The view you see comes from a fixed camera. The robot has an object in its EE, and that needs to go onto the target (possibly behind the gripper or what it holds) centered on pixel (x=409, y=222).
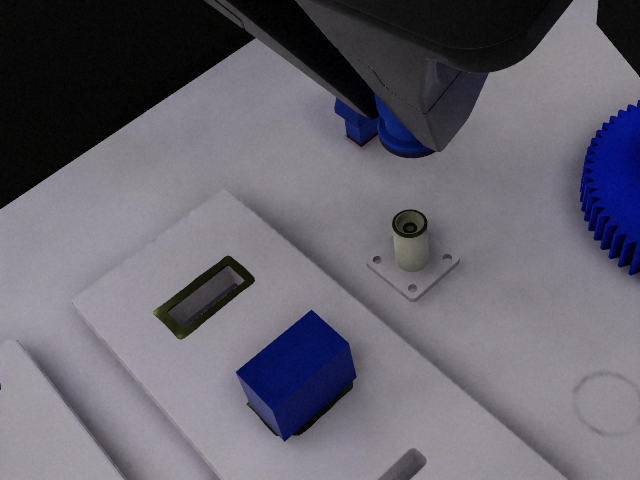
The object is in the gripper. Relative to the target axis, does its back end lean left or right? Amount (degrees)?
left, 2 degrees
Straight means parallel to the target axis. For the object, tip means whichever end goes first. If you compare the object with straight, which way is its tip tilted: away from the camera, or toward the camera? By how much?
Away from the camera, 2 degrees
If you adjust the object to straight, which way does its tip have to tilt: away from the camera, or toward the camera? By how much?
Toward the camera, 2 degrees
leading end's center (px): (413, 133)
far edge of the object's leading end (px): (411, 108)
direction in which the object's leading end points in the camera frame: [0.16, 0.56, 0.81]
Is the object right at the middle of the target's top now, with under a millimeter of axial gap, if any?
no
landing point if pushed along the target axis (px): (419, 223)
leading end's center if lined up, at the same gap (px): (402, 132)
